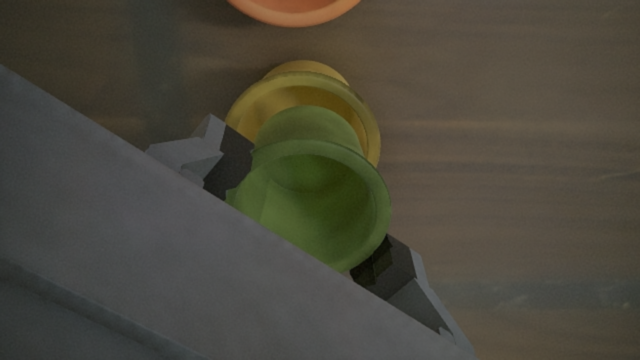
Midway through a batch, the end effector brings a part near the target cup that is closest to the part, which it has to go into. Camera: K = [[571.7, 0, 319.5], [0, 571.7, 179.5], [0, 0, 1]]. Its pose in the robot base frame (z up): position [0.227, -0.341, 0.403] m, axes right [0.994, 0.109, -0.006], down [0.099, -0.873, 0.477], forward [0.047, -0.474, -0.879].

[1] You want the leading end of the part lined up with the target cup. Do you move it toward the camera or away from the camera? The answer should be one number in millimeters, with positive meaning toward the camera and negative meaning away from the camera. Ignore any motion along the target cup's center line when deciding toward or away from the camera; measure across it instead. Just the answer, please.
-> -1
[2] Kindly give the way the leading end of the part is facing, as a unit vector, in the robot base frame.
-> [-0.02, 0.07, -1.00]
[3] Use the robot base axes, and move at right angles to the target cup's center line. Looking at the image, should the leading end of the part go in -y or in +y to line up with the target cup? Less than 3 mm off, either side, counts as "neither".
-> neither
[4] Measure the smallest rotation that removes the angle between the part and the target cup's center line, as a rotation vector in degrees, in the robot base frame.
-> [-4, -1, 0]
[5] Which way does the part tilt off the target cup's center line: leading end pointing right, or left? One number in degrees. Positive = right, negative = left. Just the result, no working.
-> -1
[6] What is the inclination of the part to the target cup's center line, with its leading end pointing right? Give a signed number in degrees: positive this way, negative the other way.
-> -1
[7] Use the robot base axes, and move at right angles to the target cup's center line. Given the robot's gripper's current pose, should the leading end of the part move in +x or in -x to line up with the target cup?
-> -x
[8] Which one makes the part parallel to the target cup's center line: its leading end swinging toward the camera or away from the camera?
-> Away
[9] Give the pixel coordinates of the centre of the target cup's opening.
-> (300, 150)
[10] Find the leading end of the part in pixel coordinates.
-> (306, 152)
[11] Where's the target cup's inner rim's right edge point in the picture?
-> (367, 155)
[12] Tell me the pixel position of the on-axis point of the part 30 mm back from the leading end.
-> (305, 202)
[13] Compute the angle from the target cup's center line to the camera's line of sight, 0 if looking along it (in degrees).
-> 26°
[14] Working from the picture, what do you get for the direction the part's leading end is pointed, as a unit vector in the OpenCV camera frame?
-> [-0.01, -0.54, 0.84]
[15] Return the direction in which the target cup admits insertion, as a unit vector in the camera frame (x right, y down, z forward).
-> [0.01, -0.48, 0.88]
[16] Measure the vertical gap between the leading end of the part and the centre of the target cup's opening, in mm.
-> 3 mm
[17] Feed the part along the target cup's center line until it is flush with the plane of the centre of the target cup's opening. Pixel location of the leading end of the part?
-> (307, 147)
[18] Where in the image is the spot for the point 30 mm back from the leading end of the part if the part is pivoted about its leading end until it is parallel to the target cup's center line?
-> (304, 195)
